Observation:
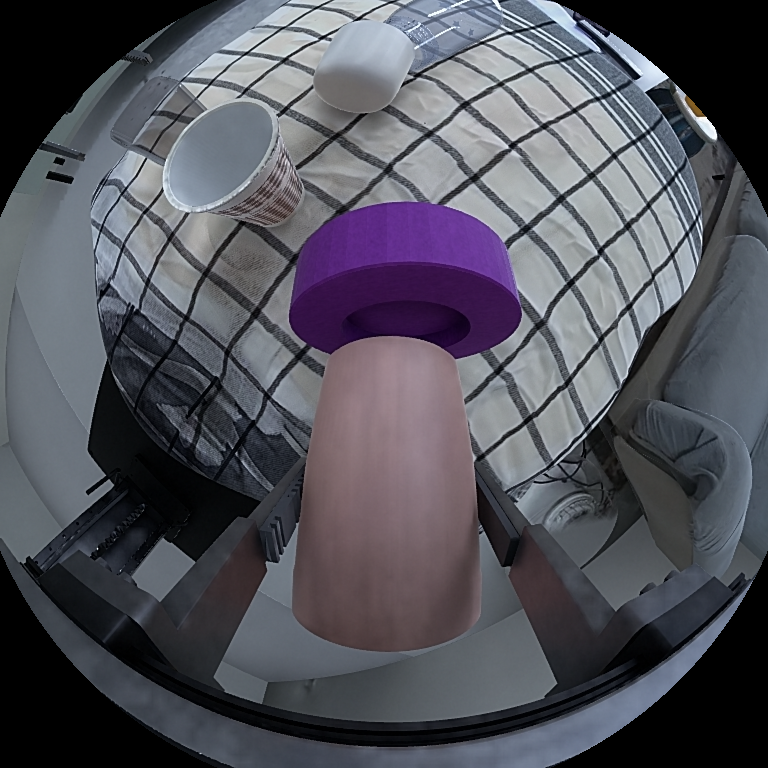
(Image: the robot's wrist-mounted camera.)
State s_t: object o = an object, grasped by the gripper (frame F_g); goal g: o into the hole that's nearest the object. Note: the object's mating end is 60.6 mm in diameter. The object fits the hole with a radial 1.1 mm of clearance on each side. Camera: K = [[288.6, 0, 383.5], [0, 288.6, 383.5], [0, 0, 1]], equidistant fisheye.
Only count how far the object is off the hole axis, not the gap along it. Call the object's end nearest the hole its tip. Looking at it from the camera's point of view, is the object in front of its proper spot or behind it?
front
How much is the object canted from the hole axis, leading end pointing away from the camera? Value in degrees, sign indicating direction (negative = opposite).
8
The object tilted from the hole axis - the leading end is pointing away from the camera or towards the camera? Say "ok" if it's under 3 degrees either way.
away
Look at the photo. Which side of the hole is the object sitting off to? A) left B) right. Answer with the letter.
A
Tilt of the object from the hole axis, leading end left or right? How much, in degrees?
right, 1 degree
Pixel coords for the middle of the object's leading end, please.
x=391, y=366
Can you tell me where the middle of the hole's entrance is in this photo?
x=405, y=332
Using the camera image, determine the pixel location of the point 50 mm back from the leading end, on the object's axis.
x=389, y=480
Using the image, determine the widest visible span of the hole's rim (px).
130 px
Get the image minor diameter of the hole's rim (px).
52 px
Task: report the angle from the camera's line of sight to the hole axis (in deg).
67 degrees
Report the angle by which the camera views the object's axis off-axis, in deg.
65 degrees
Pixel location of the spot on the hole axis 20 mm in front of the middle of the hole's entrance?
x=406, y=372
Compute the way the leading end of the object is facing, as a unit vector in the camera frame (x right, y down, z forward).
[0.02, -0.93, 0.36]
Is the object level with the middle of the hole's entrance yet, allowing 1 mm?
no
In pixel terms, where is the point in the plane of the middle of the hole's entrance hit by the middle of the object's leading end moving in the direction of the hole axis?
x=391, y=329
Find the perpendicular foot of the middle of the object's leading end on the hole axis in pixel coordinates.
x=406, y=369
